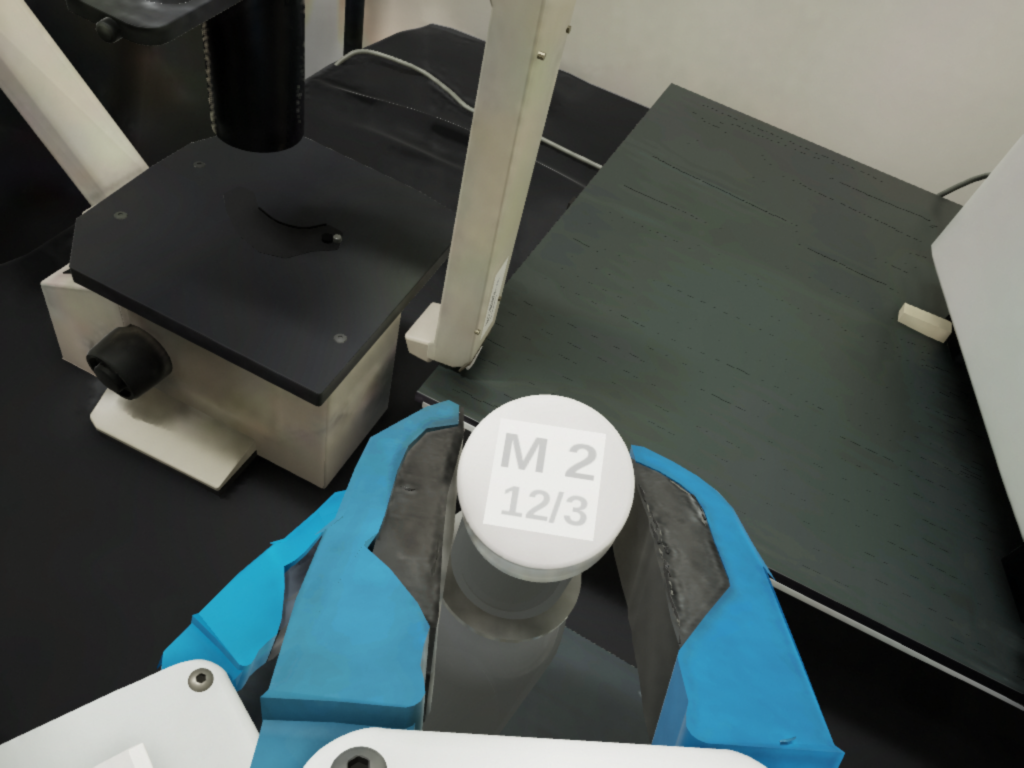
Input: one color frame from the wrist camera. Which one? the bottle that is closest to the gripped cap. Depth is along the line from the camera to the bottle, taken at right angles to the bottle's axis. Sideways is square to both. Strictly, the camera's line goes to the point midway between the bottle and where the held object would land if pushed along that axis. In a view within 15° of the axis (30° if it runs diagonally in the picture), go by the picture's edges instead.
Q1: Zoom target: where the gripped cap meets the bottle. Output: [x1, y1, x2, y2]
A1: [410, 390, 680, 660]
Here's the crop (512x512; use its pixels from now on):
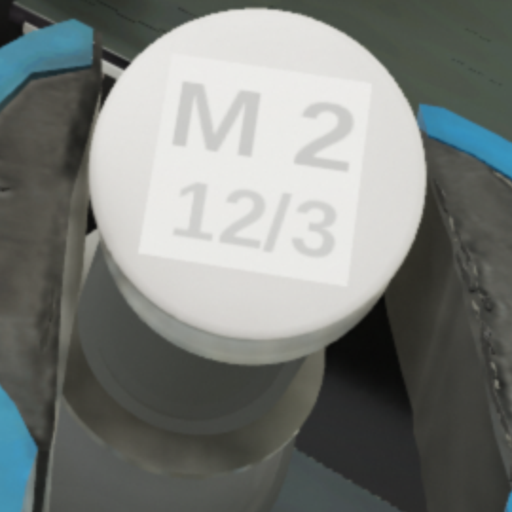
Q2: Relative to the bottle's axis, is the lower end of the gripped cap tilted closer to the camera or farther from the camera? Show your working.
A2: Lower end at (250, 206)
20 mm back along its center line: (255, 178)
If it were straight, that would be at (290, 122)
The difference has a component of 55.8 px closer to the camera
At about 6.48 px/mm, that's 55.8 / 6.48 = 8.6 mm
Its tail end leans asin(8.6 / 20) = 25° that way, so its lower end points farther from the camera
Answer: Farther
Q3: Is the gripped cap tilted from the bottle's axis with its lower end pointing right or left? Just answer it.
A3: Right
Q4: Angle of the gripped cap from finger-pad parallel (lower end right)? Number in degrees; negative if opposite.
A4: 2
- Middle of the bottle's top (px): (227, 246)
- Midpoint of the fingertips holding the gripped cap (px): (254, 133)
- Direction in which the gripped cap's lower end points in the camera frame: [0.01, 0.32, 0.95]
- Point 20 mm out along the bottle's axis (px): (263, 169)
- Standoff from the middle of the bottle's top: 11.2 mm
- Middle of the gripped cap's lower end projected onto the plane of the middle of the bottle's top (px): (231, 247)
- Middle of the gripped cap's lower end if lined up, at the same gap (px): (246, 205)
